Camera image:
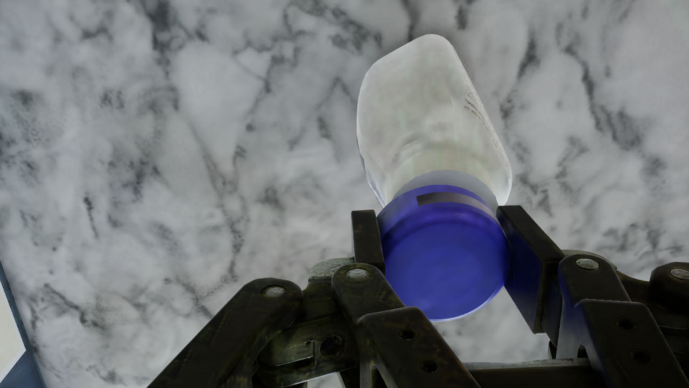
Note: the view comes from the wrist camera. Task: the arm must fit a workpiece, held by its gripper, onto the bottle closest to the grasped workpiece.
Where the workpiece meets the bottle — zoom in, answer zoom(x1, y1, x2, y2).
zoom(330, 90, 580, 340)
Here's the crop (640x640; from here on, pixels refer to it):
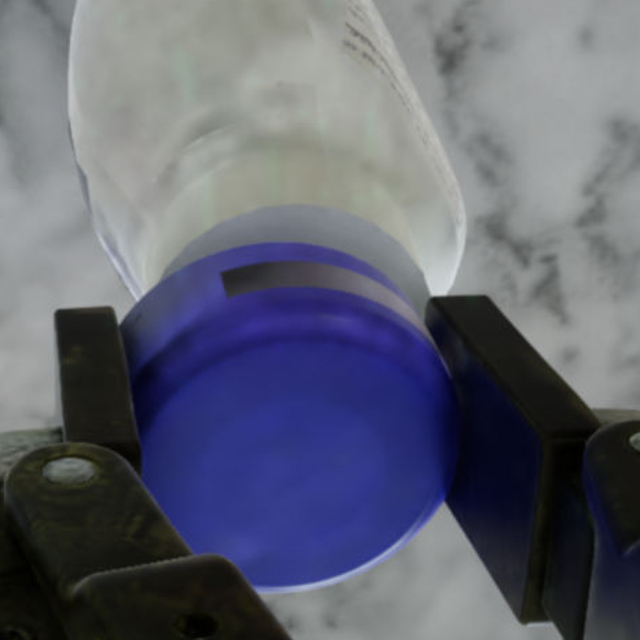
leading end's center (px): (263, 382)
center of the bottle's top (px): (289, 332)
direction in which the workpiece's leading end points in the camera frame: [-0.03, -0.47, 0.88]
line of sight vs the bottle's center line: 30°
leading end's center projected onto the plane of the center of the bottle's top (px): (258, 340)
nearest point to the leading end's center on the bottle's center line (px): (295, 375)
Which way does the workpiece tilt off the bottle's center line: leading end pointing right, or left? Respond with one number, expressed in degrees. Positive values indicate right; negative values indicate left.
-6
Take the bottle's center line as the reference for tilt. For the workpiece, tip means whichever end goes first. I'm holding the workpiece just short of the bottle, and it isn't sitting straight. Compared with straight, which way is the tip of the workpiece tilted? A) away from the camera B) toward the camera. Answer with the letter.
B
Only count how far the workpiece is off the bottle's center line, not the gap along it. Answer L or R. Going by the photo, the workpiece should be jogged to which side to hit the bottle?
R
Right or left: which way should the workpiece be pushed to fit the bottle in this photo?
It should be pushed to the right.
